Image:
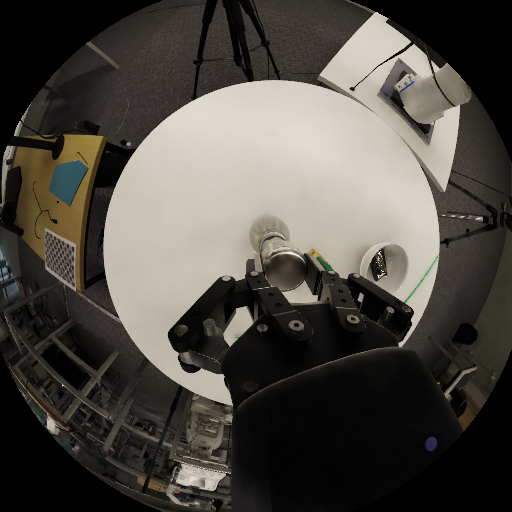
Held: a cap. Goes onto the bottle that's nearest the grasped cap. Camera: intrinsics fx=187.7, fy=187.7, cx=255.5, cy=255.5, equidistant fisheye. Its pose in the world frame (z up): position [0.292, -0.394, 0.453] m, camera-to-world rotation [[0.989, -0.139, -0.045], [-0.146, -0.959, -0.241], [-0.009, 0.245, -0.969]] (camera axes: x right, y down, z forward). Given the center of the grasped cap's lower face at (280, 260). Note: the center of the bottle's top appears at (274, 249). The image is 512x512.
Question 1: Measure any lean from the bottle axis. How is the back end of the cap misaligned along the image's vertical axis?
Tilted down
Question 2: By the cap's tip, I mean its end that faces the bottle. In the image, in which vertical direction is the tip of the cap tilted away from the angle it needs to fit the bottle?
Up
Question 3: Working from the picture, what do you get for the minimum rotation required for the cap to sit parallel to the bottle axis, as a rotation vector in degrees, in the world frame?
[-8, -3, 0]
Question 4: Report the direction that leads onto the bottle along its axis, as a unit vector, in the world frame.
[0.00, 0.00, -1.00]
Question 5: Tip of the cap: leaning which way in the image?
Left
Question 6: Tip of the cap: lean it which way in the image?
Right
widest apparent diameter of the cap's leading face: 42 px
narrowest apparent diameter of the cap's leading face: 38 px
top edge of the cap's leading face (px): (281, 239)
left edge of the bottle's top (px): (260, 249)
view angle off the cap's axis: 26 deg
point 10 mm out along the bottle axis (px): (275, 251)
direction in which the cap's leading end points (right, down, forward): [-0.06, -0.37, 0.93]
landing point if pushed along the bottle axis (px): (276, 250)
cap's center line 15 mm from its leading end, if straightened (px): (282, 264)
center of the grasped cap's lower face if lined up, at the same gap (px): (278, 258)
